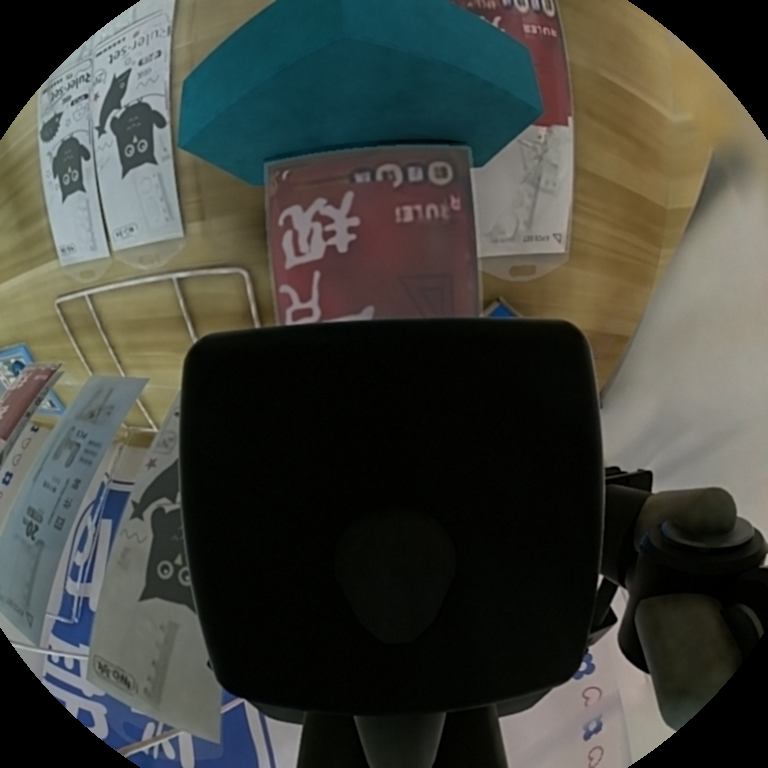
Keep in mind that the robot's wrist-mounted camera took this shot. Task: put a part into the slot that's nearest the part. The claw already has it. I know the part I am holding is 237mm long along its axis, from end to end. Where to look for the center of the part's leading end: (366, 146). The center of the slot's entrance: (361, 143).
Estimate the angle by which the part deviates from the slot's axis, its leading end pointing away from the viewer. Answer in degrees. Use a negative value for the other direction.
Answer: 3

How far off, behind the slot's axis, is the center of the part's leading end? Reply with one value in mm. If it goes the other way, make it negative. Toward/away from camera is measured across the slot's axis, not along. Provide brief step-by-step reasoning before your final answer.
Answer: Leading end at (366, 146), slot at (361, 143)
Gap along the axis ≈ 1.6 mm
Pushed straight in, it lands at (365, 143)
Its miss has a component of 0.2 px toward the viewer
Scale that way ≈ 0.9 px/mm
Offset = 0.2 / 0.9 = 0.2 mm
Answer: -0.2

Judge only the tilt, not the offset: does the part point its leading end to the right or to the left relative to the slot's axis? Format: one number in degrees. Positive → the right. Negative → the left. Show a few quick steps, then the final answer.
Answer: Leading end at (366, 146)
50 mm back along its center line: (375, 264)
If it were straight, that would be at (375, 264)
The difference has a component of 0.6 px to the right
At about 2.59 px/mm, that's 0.6 / 2.59 = 0.2 mm
Its tail end leans asin(0.2 / 50) = 0° that way
Answer: 0

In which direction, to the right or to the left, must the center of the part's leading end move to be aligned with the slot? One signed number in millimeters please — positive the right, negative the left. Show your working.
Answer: Leading end at (366, 146), slot at (361, 143)
Gap along the axis ≈ 1.6 mm
Pushed straight in, it lands at (365, 143)
Its miss has a component of 4.1 px to the right
Scale that way ≈ 2.55 px/mm
Offset = 4.1 / 2.55 = 1.6 mm
Answer: -1.6

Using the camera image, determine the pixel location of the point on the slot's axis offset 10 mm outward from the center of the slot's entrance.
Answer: (363, 165)

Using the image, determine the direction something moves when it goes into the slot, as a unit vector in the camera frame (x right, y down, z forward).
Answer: [-0.07, -0.93, -0.36]

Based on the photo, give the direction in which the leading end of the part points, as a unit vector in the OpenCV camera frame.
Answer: [-0.08, -0.95, -0.31]

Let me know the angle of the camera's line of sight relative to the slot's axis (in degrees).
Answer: 67°
